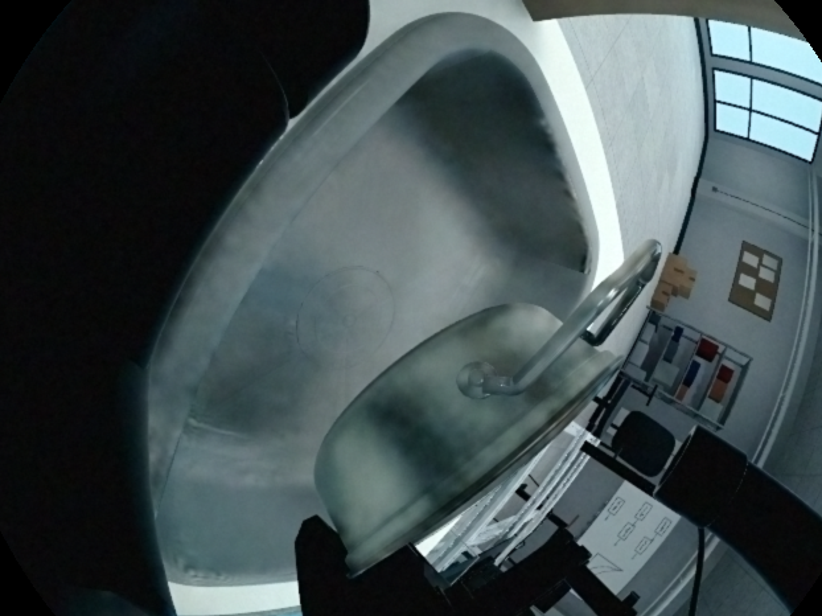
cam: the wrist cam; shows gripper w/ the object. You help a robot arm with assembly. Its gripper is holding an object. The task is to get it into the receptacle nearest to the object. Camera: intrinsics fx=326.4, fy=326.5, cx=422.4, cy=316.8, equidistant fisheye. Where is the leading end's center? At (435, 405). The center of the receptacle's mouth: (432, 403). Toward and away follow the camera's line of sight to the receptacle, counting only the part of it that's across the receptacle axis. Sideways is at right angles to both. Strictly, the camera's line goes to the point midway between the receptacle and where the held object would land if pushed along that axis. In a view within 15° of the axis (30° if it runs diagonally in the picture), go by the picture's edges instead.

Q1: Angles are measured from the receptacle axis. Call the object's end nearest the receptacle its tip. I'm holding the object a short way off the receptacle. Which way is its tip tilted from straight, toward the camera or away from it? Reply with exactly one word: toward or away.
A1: toward
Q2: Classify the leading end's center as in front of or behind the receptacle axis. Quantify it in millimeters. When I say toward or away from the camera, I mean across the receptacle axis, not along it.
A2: 15.0 mm in front
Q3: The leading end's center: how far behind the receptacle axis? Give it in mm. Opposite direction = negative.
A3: -15.0
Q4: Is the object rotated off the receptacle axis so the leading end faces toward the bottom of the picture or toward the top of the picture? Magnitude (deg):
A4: 10.2° up
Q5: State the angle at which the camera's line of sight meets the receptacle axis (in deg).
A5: 57.2
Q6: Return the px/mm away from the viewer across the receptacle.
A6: 1.4
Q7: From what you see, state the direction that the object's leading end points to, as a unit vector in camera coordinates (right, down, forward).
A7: [-0.57, -0.63, 0.53]
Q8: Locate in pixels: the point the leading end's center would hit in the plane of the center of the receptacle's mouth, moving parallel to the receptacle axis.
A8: (414, 387)
